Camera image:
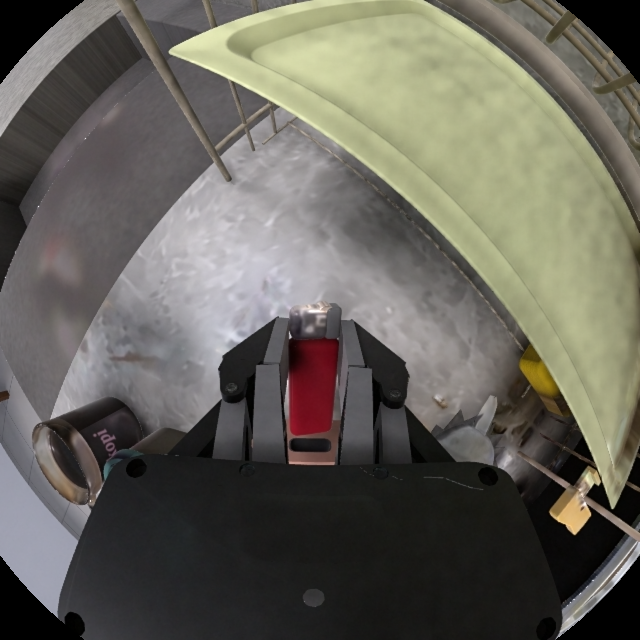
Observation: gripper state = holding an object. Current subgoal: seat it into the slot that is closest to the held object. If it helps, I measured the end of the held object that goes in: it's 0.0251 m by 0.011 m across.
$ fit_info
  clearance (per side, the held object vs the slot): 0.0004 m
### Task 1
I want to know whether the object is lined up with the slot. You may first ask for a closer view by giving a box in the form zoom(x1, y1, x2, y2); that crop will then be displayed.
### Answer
zoom(120, 280, 390, 550)
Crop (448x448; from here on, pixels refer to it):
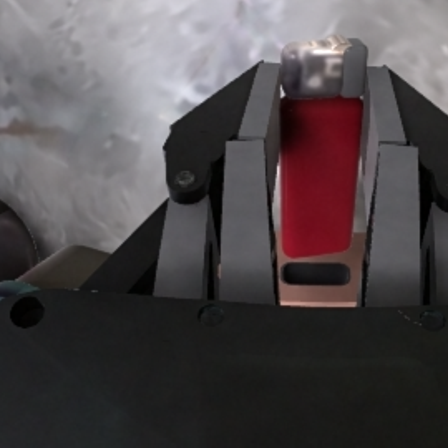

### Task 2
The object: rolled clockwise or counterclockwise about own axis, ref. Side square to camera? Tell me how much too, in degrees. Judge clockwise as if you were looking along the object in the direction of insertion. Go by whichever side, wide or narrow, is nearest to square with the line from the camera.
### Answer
13.7° counterclockwise

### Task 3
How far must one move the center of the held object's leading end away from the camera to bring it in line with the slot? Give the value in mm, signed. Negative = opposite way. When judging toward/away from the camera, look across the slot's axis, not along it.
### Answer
6.4

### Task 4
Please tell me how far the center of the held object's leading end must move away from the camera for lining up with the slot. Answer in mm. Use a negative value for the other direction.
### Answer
6.4

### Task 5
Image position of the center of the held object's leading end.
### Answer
(316, 249)

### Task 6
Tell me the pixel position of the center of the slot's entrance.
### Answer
(315, 273)

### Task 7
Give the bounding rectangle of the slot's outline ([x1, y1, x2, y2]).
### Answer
[282, 262, 347, 285]

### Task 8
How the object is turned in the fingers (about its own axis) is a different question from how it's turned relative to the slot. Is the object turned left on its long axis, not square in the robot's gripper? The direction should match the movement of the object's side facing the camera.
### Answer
no

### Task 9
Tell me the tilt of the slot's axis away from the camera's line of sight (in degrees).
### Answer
41.3

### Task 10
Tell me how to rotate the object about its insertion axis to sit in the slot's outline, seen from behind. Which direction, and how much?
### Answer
Clockwise, 12.0 degrees

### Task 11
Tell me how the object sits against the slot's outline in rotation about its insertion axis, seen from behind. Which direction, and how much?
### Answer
Counterclockwise, 12.0 degrees
